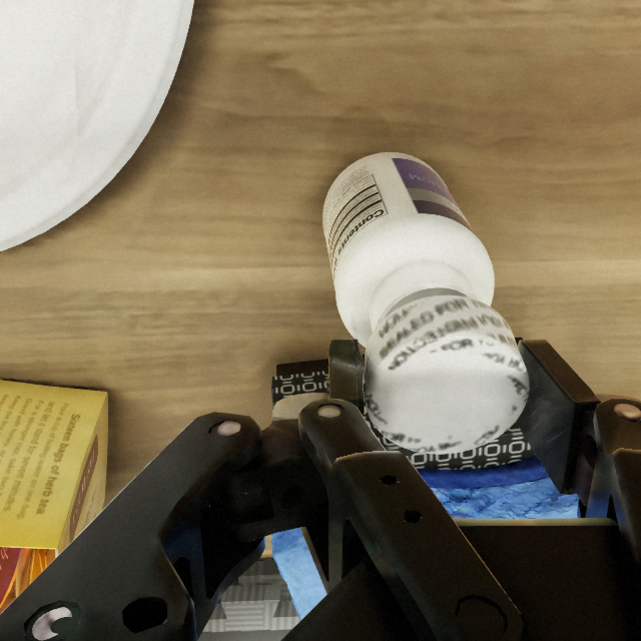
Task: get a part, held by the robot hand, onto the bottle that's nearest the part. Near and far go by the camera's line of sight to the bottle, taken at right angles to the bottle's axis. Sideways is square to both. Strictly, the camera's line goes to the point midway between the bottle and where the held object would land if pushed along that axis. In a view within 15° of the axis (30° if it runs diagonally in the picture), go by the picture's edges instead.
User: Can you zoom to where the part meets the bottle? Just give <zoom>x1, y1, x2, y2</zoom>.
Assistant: <zoom>330, 230, 580, 480</zoom>
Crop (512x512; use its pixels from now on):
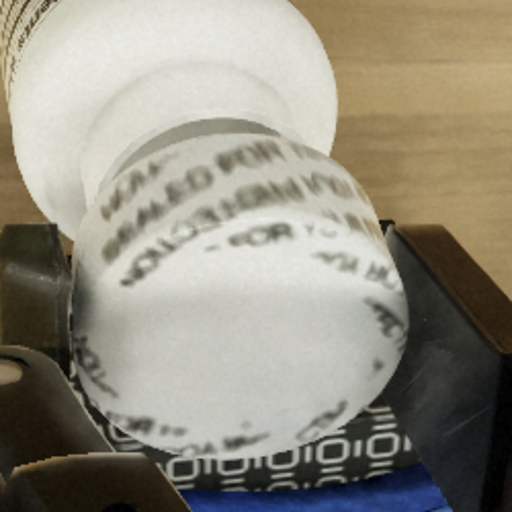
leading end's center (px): [223, 251]
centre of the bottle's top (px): [208, 213]
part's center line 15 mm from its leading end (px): [242, 337]
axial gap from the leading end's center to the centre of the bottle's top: 8.0 mm
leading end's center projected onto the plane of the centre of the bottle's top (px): [209, 215]
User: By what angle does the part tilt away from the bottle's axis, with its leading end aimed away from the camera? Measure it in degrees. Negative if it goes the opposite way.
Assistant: -4
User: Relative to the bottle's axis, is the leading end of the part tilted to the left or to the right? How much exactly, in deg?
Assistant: right, 5°
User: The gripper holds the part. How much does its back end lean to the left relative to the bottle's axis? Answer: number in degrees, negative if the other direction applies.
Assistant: 5
